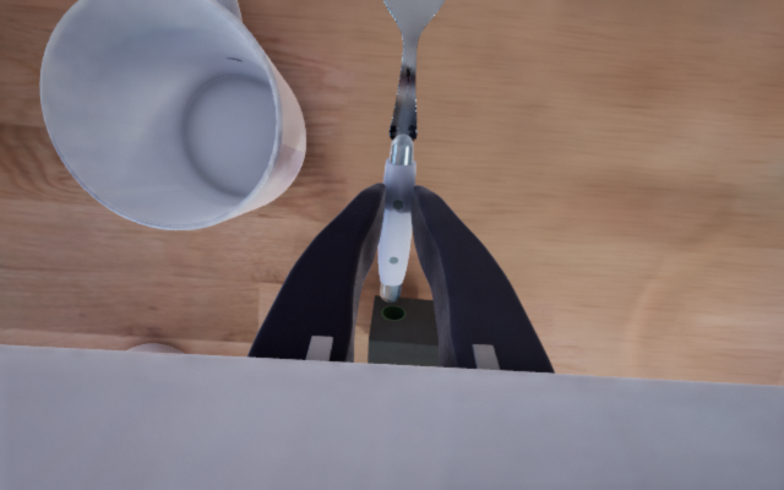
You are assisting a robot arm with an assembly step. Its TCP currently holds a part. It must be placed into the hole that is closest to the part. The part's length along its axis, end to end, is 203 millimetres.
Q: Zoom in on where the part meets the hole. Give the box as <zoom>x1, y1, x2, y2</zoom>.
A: <zoom>330, 230, 460, 360</zoom>
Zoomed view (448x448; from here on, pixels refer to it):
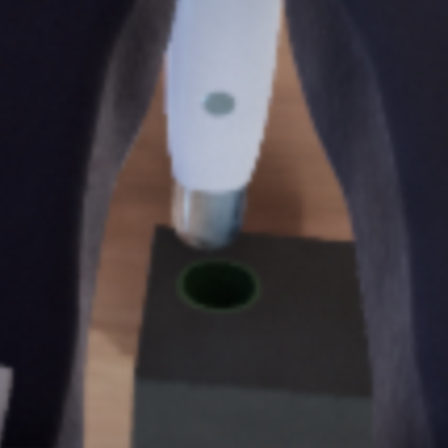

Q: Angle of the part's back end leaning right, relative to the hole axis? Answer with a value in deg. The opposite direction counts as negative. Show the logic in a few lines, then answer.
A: Leading end at (206, 242)
50 mm back along its center line: (223, 17)
If it were straight, that would be at (224, 15)
The difference has a component of 0.6 px left
At about 6.48 px/mm, that's 0.6 / 6.48 = 0.1 mm
Its back end leans asin(0.1 / 50) = 0° that way
Final answer: 0
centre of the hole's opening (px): (219, 285)
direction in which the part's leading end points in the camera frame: [-0.06, 0.79, 0.60]
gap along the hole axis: 11.1 mm
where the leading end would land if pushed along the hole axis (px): (203, 284)
